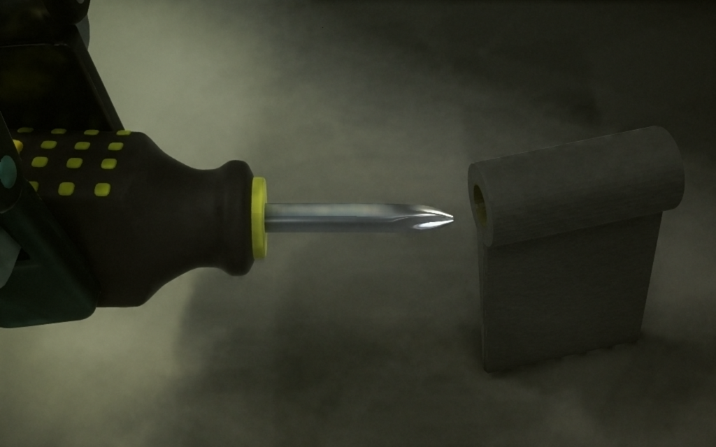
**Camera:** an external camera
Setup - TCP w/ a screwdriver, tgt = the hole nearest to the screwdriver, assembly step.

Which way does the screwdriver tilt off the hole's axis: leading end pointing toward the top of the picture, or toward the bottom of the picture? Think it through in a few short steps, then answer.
Leading end at (453, 219)
50 mm back along its center line: (210, 217)
If it were straight, that would be at (215, 267)
The difference has a component of 50.7 px toward the top of the picture
At about 4.89 px/mm, that's 50.7 / 4.89 = 10.4 mm
Its tail end leans asin(10.4 / 50) = 12° that way, so its leading end points toward the bottom of the picture
Final answer: down

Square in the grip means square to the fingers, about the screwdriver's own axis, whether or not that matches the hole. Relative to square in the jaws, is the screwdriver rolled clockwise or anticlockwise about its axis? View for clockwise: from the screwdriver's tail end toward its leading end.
anticlockwise

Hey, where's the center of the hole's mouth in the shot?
(479, 205)

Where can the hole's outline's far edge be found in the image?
(475, 206)

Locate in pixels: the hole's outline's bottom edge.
(484, 226)

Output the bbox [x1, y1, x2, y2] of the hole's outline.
[473, 184, 486, 225]

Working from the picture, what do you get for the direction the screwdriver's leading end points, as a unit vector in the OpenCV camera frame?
[1.00, 0.01, 0.06]

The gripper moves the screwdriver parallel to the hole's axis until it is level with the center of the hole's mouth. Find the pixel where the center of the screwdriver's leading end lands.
(481, 213)

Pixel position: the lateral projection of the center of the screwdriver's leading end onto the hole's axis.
(451, 210)
